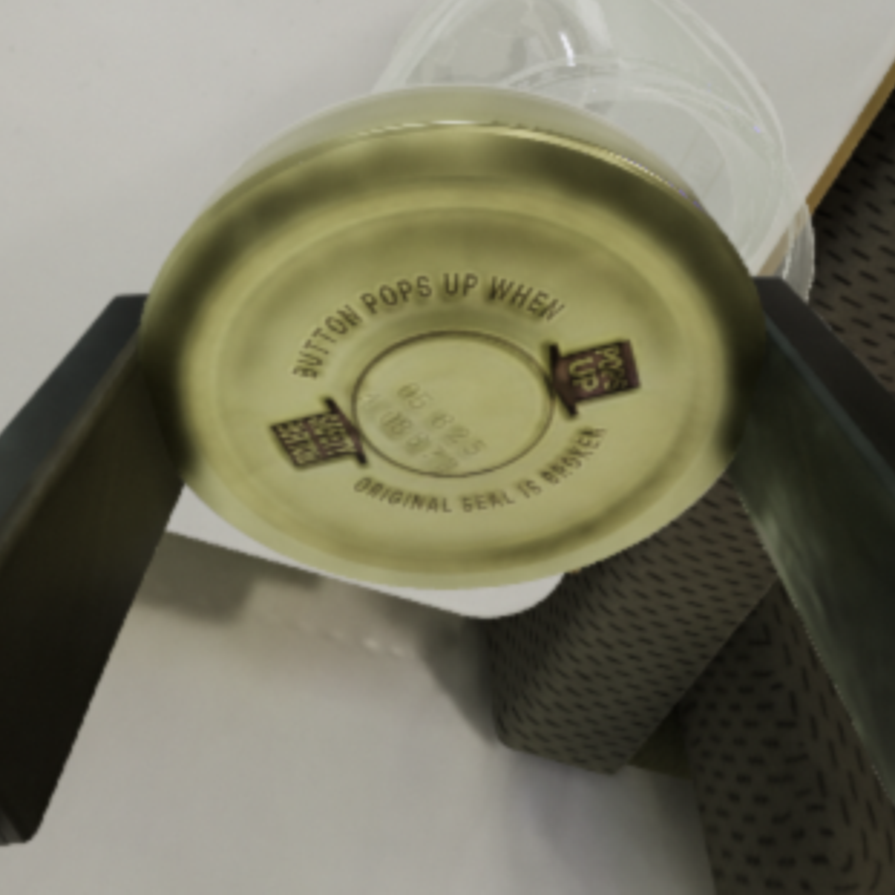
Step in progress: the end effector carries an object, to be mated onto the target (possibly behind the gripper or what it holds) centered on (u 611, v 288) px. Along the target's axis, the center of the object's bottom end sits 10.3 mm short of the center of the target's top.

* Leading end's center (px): (452, 339)
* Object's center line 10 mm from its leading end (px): (454, 405)
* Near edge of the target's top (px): (567, 90)
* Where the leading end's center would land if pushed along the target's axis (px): (451, 294)
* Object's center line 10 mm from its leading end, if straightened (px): (454, 396)

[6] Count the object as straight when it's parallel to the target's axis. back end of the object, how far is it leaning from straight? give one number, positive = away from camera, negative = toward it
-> +7°

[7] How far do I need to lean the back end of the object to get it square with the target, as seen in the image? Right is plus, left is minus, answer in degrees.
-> 2°

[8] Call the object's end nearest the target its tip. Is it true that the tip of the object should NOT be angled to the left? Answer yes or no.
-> no

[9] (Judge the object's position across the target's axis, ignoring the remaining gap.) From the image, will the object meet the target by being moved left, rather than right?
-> No

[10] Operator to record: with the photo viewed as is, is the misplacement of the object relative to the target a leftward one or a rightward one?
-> Leftward
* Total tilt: 7°
